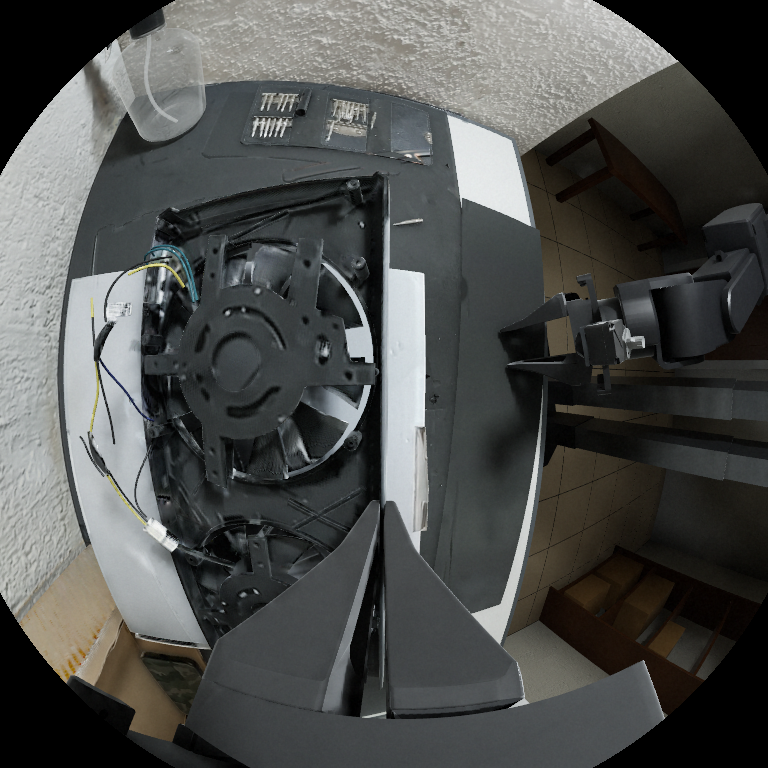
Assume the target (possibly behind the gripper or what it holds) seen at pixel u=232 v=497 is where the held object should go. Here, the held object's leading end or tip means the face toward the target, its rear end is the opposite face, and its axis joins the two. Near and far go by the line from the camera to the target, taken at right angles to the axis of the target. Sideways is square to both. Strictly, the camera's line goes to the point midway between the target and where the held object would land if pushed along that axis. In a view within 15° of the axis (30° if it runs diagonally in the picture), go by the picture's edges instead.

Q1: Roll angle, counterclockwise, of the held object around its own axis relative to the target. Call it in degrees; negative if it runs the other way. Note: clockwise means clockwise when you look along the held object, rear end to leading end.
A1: 0
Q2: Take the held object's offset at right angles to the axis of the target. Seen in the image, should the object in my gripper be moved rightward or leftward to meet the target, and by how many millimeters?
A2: Leftward, 10.9 mm
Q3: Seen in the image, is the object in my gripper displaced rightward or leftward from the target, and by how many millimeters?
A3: Rightward, 10.9 mm
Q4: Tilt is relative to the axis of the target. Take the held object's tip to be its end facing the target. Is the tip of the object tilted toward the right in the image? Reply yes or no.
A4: yes
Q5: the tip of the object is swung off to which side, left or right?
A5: right
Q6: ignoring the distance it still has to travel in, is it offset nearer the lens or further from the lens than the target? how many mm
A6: nearer the lens, 17.7 mm
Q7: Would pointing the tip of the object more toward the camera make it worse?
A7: Yes
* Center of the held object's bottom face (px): (259, 494)
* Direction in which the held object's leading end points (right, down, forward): [0.05, -0.06, 1.00]
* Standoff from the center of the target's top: 0.0237 m
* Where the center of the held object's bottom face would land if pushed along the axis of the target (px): (264, 476)
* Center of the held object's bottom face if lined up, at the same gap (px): (223, 518)
